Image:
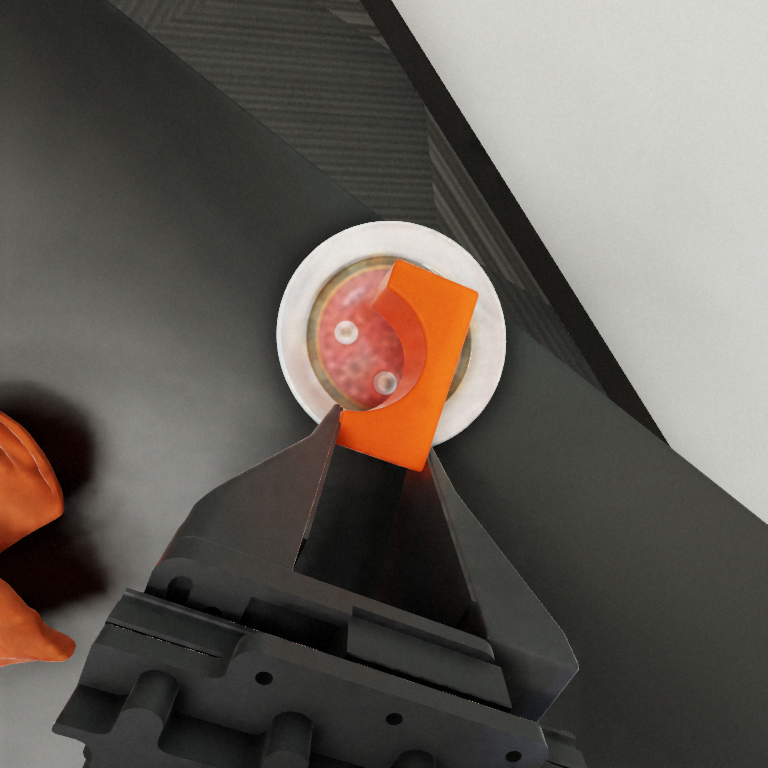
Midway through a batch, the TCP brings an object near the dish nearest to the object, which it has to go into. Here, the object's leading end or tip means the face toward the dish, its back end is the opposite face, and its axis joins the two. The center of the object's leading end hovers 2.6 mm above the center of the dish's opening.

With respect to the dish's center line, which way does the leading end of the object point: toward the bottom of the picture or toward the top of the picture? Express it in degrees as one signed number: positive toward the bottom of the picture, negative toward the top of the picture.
2
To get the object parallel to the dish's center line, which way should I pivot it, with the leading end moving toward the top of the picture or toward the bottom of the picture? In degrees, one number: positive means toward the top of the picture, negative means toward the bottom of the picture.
2
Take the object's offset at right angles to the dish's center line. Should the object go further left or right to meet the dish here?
right
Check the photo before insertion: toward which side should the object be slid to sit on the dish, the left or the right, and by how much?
The right, 3.1 mm
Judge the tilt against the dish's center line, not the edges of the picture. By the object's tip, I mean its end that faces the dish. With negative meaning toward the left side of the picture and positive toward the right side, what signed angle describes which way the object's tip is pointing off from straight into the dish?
-2°
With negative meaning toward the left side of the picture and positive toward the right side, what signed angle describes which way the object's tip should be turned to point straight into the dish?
+2°
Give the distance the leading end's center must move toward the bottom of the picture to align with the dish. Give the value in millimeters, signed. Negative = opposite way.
-14.2
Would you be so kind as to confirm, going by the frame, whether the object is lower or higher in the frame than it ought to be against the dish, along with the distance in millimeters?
Lower, 14.2 mm
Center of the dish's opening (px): x=396, y=336
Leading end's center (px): x=389, y=373
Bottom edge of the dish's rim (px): x=396, y=448
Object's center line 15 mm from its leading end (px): x=399, y=368
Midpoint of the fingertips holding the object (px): x=378, y=440
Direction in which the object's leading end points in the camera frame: [-0.21, 0.09, 0.97]
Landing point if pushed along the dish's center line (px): x=388, y=374
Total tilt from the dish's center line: 3°
